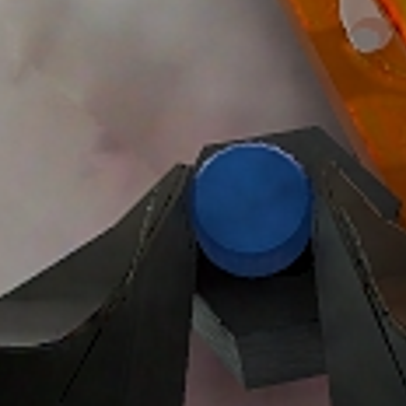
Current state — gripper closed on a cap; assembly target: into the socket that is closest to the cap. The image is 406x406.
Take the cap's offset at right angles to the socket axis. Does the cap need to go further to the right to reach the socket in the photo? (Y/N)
Y

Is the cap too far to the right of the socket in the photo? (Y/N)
N

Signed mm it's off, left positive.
4.6 mm

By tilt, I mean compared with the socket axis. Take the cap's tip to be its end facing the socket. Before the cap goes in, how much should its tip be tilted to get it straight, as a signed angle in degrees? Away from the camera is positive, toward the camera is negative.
-13°
